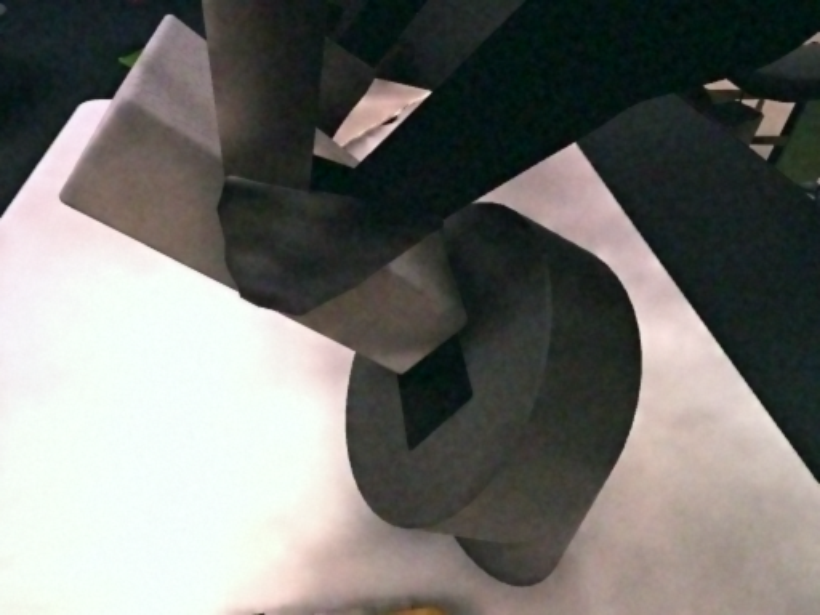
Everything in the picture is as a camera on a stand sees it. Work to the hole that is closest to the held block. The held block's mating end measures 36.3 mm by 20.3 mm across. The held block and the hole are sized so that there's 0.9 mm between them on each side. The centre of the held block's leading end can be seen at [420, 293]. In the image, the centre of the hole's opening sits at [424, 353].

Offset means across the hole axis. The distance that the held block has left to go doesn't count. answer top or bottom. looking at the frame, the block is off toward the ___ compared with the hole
top

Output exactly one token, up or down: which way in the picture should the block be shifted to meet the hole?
down

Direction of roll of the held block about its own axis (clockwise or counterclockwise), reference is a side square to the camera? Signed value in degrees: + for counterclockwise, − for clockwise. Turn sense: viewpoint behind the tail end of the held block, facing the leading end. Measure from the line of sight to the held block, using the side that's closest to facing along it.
-28

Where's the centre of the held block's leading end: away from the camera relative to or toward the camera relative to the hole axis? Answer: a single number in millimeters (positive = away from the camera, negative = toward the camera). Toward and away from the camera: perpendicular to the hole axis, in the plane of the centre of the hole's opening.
+6

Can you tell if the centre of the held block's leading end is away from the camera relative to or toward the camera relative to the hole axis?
away

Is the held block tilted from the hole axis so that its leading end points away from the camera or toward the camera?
away

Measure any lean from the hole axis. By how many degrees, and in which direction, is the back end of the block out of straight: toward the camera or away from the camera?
7°, toward the camera

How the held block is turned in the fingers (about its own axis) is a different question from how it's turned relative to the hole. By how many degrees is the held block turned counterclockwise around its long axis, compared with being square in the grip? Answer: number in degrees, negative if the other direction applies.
+2

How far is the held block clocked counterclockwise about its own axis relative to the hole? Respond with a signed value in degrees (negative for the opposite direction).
+2

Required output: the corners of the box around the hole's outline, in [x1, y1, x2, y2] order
[389, 264, 473, 453]

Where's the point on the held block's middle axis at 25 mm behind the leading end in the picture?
[336, 238]

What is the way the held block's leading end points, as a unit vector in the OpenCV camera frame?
[0.70, 0.43, 0.57]

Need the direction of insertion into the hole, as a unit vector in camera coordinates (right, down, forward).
[0.82, 0.32, 0.48]

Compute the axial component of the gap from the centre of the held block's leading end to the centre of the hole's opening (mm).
3

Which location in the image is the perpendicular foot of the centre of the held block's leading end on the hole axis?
[414, 349]

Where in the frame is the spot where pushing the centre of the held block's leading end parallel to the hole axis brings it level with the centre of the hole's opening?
[430, 297]
